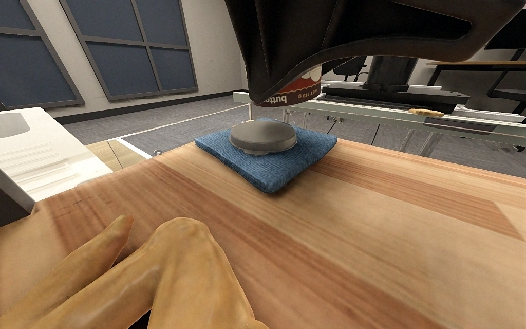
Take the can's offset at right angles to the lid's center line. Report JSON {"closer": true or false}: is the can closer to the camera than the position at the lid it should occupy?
{"closer": false}

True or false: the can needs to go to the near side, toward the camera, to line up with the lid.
True

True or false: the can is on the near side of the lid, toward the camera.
False

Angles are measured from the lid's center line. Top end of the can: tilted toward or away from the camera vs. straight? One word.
toward

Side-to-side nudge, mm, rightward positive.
-19 mm

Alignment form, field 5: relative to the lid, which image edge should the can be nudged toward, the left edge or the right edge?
Left edge

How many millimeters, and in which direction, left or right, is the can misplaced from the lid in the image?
19 mm, right

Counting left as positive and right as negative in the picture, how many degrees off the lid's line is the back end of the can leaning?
9°

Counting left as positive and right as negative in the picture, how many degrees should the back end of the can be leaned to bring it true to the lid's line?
-9°
